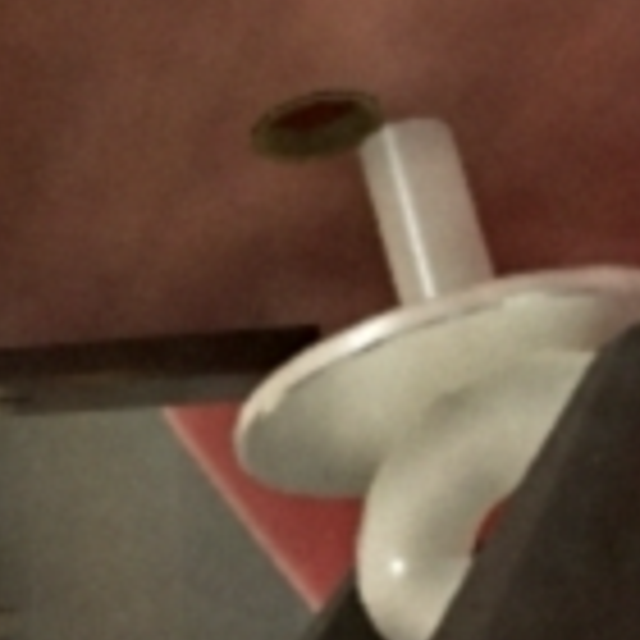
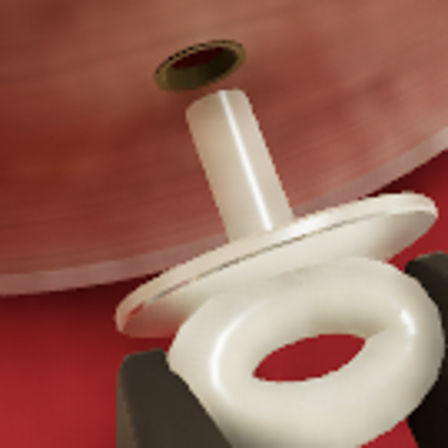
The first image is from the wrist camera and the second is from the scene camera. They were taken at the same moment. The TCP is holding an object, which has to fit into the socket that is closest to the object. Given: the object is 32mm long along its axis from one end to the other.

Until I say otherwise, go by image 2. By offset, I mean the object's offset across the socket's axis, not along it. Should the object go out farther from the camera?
No
